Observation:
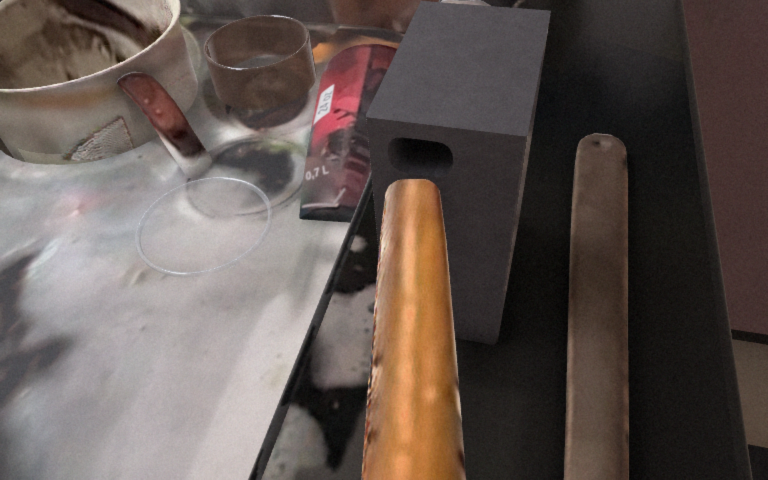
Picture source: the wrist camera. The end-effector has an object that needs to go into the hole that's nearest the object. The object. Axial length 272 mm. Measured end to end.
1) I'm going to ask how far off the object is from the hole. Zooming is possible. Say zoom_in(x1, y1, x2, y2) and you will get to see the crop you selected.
zoom_in(190, 120, 500, 430)
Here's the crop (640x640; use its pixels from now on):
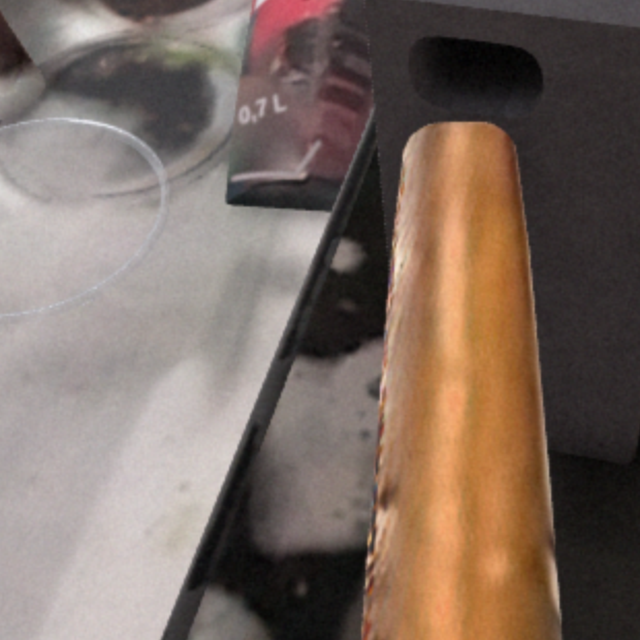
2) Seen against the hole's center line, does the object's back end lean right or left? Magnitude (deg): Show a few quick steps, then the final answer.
Leading end at [460, 148]
30 mm back along its center line: [461, 409]
If it were straight, that would be at [374, 392]
The difference has a component of 88.1 px right
At about 12.19 px/mm, that's 88.1 / 12.19 = 7.2 mm
Its back end leans asin(7.2 / 30) = 14° that way, so its leading end points left
Answer: 14 degrees right
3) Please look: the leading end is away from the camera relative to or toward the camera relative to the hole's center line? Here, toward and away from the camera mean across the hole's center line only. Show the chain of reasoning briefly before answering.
Leading end at [460, 148], hole at [475, 78]
Gap along the axis ≈ 14.1 mm
Pushed straight in, it lands at [491, 58]
Its miss has a component of 24.1 px toward the camera
Scale that way ≈ 7.23 px/mm
Offset = 24.1 / 7.23 = 3.3 mm
Answer: toward
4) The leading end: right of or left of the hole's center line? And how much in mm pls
0.9 mm right
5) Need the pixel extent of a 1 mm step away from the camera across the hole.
7.1
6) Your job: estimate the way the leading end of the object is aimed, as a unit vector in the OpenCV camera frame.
[0.03, -0.77, 0.64]
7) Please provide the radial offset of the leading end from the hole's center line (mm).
3.5
